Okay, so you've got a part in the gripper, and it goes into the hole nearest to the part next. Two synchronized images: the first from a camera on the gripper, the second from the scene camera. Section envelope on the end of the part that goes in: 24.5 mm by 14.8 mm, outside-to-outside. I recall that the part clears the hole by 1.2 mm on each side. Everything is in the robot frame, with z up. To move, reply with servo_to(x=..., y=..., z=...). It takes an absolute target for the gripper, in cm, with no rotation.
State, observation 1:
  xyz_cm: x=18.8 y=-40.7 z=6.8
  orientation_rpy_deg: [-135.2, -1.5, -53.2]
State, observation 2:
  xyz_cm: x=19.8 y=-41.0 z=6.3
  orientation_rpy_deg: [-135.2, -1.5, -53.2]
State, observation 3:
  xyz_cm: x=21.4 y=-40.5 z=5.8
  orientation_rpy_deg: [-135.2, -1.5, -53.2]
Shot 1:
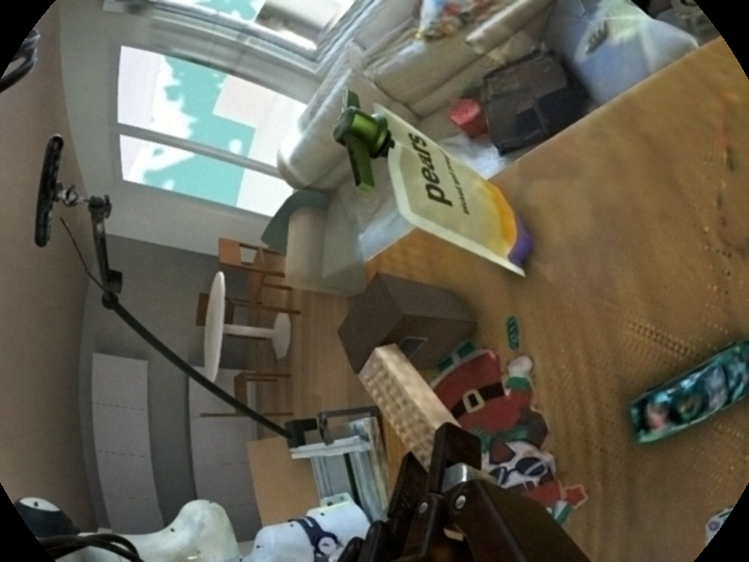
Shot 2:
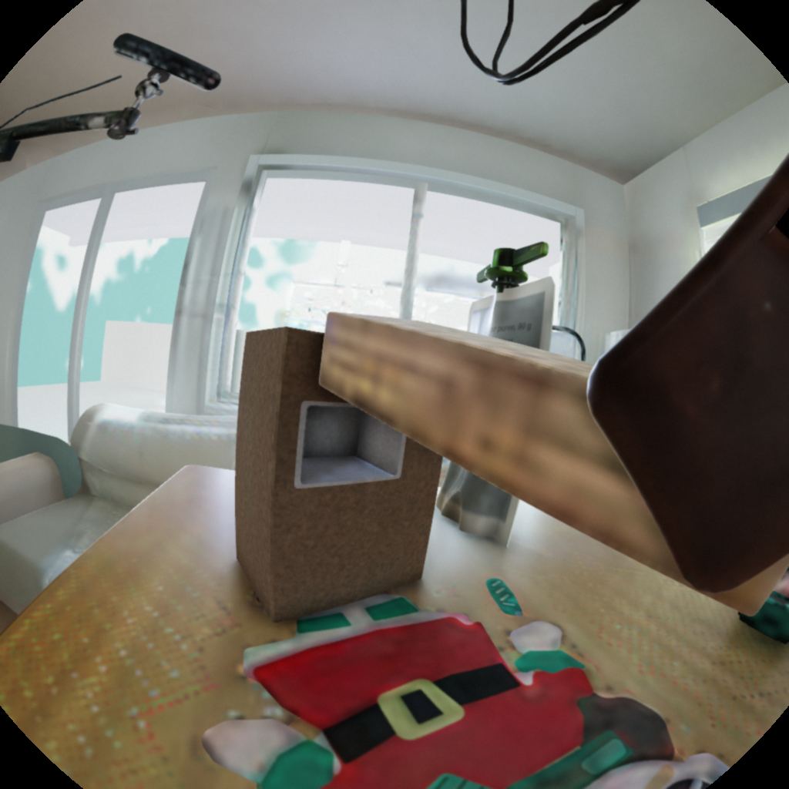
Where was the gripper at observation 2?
x=19.8 y=-41.0 z=6.3
